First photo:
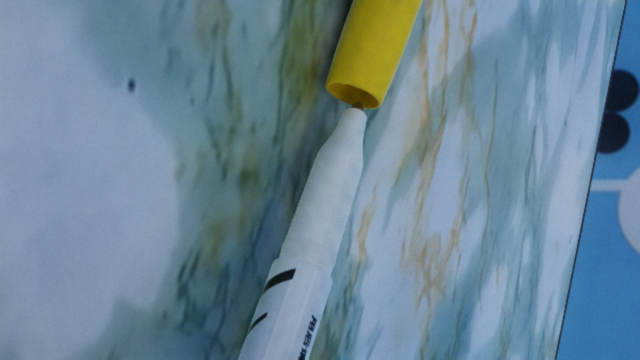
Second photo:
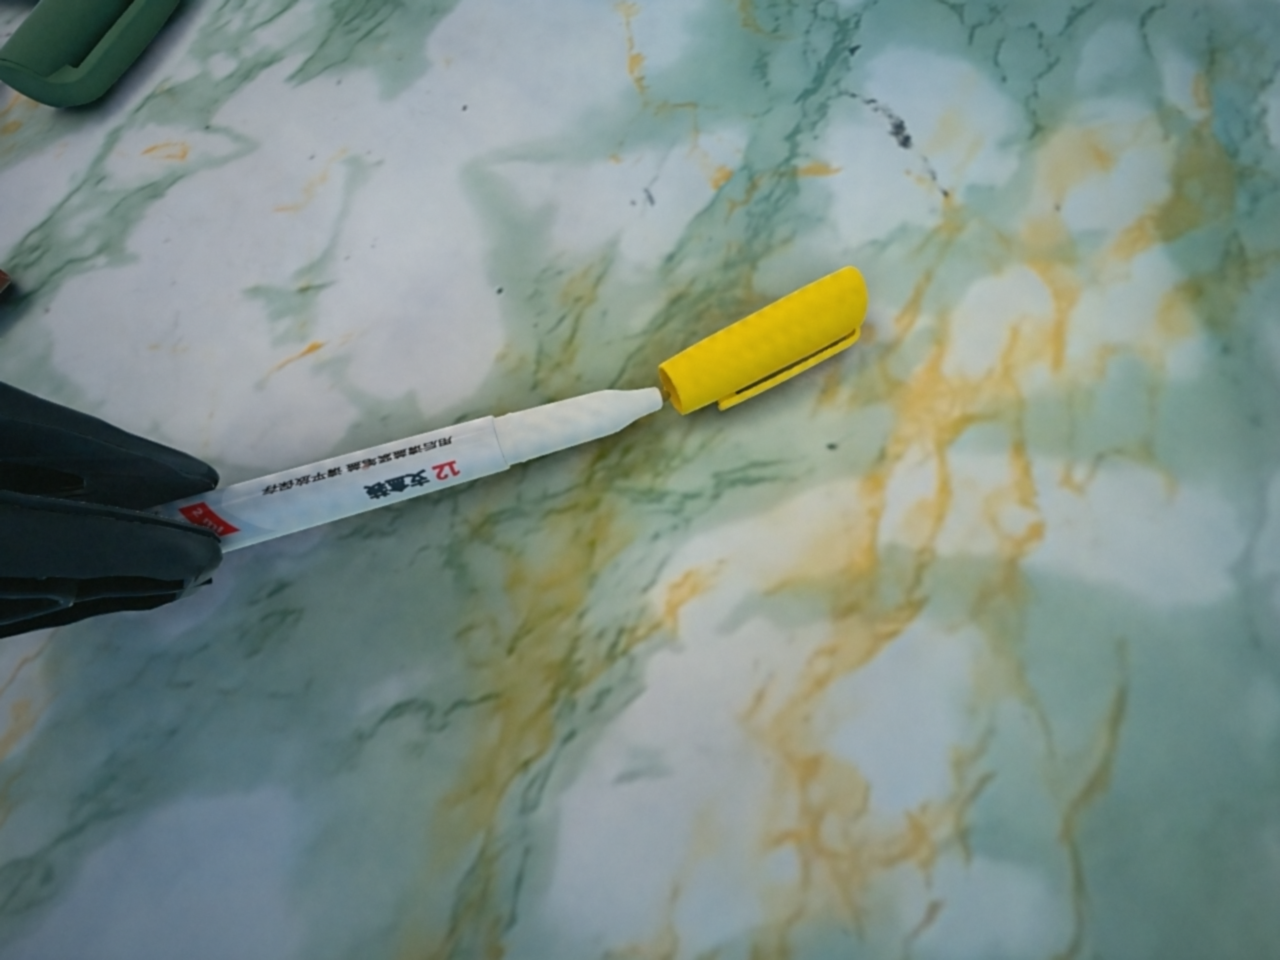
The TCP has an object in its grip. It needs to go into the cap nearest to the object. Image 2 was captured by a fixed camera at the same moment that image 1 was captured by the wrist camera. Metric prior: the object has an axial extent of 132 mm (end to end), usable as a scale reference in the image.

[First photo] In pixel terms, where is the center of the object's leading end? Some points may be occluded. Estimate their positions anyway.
[359, 102]
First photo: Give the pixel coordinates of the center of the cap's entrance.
[352, 95]
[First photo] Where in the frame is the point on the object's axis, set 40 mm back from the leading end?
[288, 314]
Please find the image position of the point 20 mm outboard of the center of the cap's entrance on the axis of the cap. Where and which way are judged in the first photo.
[314, 200]
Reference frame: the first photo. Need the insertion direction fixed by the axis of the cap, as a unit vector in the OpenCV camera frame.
[0.34, -0.92, 0.22]
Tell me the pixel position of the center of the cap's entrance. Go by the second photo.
[670, 390]
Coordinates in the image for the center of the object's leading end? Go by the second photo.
[670, 394]
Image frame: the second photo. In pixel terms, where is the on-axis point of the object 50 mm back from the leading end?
[403, 469]
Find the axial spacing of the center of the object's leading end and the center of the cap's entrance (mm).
0.6 mm
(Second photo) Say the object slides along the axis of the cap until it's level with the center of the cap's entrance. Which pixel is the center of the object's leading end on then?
[673, 392]
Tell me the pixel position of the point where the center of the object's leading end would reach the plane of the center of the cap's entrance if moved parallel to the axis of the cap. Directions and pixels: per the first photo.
[360, 99]
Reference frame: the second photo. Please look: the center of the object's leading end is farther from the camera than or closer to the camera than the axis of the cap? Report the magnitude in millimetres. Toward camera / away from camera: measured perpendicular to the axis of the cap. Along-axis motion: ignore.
Closer, 1.4 mm
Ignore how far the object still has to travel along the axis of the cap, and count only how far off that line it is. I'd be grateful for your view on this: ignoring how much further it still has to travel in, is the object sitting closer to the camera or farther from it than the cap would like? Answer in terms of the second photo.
closer
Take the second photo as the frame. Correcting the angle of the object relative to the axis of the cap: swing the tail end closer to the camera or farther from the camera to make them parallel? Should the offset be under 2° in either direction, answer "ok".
Farther
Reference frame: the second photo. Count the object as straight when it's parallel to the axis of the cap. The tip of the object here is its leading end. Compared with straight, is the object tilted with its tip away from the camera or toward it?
It's tilted with its tip away from the camera.
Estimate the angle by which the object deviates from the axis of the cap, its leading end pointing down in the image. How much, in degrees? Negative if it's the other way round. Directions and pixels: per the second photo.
11
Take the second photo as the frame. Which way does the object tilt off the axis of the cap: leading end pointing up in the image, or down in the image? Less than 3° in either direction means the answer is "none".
Down
